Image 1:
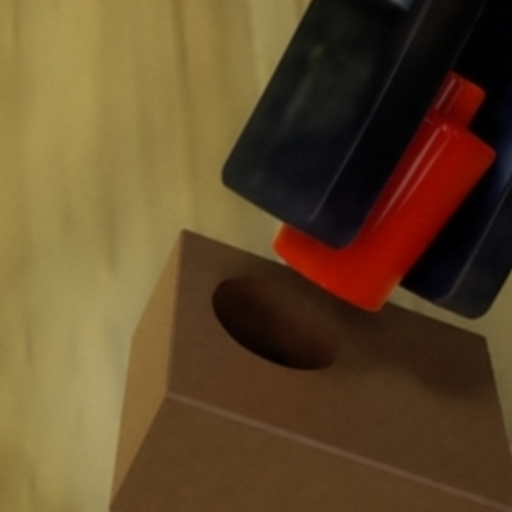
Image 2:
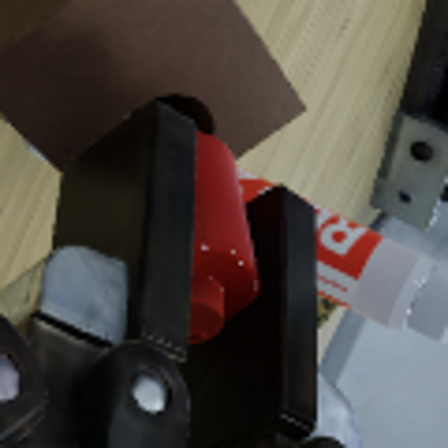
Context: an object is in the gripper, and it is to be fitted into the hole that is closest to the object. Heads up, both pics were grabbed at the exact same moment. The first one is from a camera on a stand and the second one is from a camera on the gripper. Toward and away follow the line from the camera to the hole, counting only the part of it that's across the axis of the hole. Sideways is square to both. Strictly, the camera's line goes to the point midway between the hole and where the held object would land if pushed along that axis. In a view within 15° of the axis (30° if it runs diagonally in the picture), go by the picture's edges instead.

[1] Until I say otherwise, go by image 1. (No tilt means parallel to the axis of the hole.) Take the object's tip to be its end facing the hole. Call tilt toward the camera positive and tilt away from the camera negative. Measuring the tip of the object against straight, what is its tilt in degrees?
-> +20°
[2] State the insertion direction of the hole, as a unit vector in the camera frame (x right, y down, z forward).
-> [-0.34, 0.73, 0.59]
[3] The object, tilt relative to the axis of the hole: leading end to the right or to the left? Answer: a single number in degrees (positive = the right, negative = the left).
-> -4
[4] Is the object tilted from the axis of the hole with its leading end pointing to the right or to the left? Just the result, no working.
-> left
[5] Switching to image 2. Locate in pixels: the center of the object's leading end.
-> (183, 168)
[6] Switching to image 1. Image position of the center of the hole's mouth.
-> (276, 322)
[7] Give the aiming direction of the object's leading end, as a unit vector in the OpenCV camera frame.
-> [-0.49, 0.82, 0.28]
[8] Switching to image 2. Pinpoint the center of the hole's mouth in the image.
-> (161, 142)
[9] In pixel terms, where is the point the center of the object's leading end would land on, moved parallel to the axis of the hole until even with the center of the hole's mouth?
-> (159, 130)
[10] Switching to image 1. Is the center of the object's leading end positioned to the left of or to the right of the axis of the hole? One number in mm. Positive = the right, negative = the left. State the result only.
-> +2.6
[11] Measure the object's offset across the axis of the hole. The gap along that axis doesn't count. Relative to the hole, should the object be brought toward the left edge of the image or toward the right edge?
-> It should be brought toward the left edge.
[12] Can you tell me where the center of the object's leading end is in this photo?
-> (324, 278)
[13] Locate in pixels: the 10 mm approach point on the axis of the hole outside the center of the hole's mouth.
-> (309, 261)
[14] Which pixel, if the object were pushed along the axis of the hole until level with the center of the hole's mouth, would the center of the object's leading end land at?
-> (293, 333)
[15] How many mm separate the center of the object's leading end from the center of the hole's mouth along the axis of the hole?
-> 9.1 mm
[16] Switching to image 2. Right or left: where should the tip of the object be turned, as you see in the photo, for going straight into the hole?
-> left
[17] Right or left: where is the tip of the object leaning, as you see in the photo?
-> right
